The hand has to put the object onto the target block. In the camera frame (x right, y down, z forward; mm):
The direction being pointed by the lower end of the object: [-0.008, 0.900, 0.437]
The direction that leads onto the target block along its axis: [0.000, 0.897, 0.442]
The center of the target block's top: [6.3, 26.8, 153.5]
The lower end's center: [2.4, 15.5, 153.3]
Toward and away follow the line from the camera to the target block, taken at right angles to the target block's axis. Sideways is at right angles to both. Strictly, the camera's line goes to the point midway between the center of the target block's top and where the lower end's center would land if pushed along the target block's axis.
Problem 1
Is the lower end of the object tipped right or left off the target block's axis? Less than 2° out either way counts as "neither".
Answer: neither

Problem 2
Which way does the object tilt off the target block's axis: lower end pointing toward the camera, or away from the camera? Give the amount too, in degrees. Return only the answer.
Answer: 0°

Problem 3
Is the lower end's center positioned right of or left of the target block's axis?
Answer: left

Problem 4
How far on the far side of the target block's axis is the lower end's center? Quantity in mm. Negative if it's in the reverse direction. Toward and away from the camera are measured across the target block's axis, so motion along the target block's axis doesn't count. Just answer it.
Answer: +4.7
